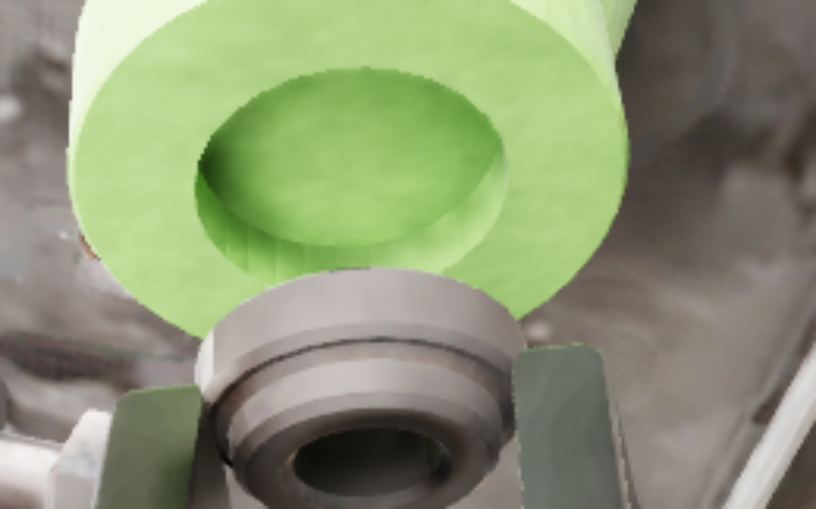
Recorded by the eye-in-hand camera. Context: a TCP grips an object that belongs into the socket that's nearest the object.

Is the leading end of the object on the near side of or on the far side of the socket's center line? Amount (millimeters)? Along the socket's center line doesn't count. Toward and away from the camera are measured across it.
Far side, 0.5 mm
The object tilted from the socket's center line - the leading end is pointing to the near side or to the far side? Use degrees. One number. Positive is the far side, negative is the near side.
-8
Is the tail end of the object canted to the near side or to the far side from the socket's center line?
Far side
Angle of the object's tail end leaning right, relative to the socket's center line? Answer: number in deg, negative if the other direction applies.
-1
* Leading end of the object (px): [361, 355]
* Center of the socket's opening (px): [352, 189]
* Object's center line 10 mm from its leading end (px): [367, 470]
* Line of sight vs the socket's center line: 45 degrees
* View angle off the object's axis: 58 degrees
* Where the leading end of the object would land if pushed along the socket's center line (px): [350, 194]
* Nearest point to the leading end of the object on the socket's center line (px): [362, 351]
